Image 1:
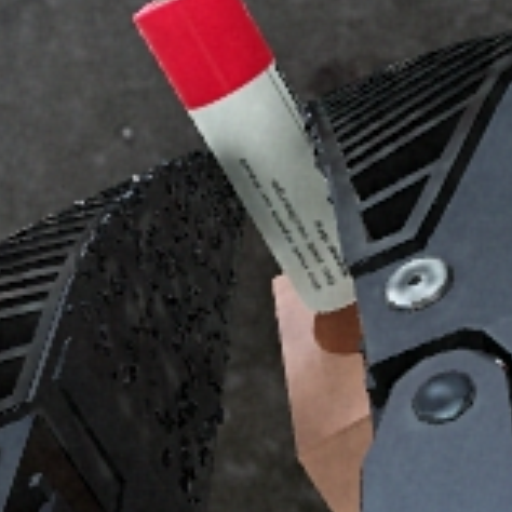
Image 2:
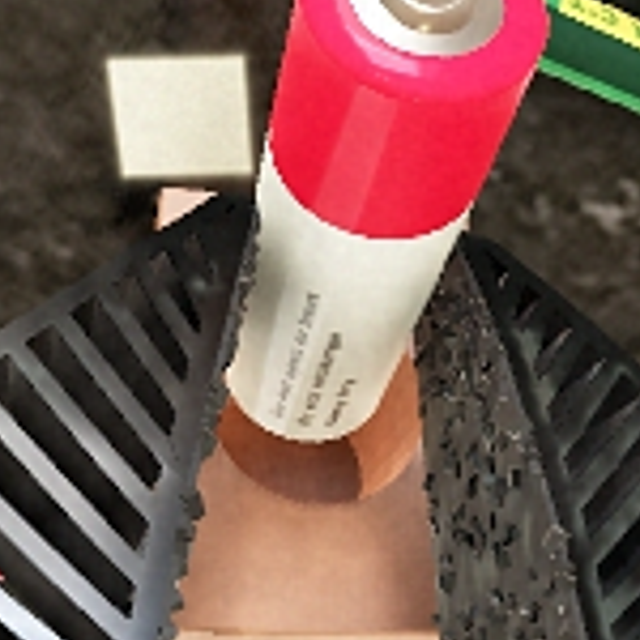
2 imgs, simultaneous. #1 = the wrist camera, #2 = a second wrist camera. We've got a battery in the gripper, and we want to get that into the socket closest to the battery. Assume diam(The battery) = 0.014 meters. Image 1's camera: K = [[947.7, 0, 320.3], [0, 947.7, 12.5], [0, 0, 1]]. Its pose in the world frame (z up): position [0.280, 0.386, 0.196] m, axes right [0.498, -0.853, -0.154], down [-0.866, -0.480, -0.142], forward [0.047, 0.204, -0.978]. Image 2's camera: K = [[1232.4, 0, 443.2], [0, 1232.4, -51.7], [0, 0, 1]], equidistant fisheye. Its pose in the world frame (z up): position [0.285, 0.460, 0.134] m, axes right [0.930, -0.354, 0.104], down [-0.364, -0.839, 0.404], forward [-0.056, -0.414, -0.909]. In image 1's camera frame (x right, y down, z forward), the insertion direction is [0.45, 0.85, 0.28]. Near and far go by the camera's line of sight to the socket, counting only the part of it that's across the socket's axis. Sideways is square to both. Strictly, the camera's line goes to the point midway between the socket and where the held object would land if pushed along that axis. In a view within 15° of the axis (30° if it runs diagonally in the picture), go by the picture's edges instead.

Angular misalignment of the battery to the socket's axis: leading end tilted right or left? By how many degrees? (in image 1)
0 deg
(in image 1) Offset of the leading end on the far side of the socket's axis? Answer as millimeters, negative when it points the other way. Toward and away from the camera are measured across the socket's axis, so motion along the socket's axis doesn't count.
1.7
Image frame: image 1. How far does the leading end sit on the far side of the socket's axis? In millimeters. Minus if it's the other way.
1.7
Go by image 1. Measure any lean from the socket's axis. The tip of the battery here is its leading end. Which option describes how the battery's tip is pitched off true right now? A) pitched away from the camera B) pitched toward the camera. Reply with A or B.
B
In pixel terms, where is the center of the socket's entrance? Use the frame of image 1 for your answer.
[372, 304]
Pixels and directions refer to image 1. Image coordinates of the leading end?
[346, 281]
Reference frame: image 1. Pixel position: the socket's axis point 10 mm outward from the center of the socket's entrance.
[342, 251]
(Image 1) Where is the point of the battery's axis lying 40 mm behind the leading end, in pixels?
[210, 48]
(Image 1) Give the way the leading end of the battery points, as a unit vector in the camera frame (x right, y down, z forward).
[0.48, 0.86, 0.18]
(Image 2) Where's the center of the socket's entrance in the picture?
[318, 400]
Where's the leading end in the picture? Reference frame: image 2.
[305, 368]
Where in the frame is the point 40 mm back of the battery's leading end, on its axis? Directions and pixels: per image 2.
[395, 94]
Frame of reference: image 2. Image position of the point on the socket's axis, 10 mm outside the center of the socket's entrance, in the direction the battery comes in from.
[338, 365]
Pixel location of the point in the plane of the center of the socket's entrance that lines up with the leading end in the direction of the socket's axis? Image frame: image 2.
[298, 383]
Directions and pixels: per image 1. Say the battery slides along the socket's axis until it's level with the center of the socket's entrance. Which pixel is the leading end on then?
[359, 304]
